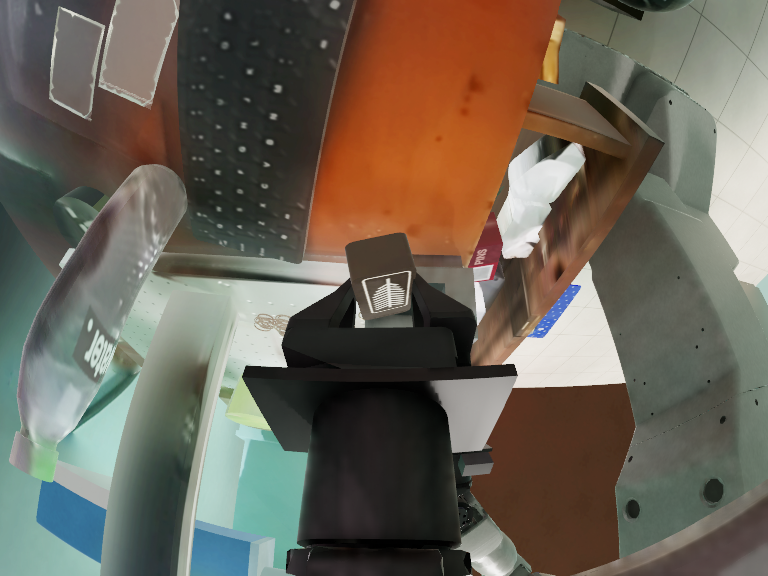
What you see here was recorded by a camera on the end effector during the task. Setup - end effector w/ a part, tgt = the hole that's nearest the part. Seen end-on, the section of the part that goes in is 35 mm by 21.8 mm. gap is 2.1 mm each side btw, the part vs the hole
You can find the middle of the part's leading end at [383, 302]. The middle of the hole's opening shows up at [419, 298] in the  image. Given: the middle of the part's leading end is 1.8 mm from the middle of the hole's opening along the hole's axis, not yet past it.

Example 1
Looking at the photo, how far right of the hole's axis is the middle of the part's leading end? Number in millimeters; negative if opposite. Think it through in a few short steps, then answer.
Leading end at [383, 302], hole at [419, 298]
Gap along the axis ≈ 1.8 mm
Pushed straight in, it lands at [383, 303]
Its miss has a component of 35.5 px left
Scale that way ≈ 1.34 px/mm
Offset = 35.5 / 1.34 = 26.5 mm
Answer: -26.5

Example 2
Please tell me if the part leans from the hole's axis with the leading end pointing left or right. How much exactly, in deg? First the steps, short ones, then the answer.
Leading end at [383, 302]
50 mm back along its center line: [380, 274]
If it were straight, that would be at [381, 275]
The difference has a component of 1.5 px left
At about 1.67 px/mm, that's 1.5 / 1.67 = 0.9 mm
Its rear end leans asin(0.9 / 50) = 1° that way, so its leading end points right
Answer: right, 1 deg

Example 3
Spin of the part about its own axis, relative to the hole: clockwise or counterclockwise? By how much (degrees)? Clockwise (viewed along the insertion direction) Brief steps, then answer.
Across its leading end, its midline runs from [363, 306] to [403, 297]
Matched to the hole, that would run from [363, 301] to [404, 302]
So it's rolled about 14° counterclockwise
Answer: counterclockwise, 14 deg

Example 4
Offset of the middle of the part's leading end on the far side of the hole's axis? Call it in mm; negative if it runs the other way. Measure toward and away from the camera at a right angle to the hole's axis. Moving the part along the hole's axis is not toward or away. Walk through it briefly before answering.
Leading end at [383, 302], hole at [419, 298]
Gap along the axis ≈ 1.8 mm
Pushed straight in, it lands at [383, 303]
Its miss has a component of 6.7 px closer to the camera
Scale that way ≈ 1.27 px/mm
Offset = 6.7 / 1.27 = 5.3 mm
Answer: -5.3

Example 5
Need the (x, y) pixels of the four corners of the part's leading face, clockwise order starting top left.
[360, 293], [400, 284], [407, 311], [366, 320]

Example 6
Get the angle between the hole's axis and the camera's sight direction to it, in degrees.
20 deg

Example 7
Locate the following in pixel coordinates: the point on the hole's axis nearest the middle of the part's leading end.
[419, 298]
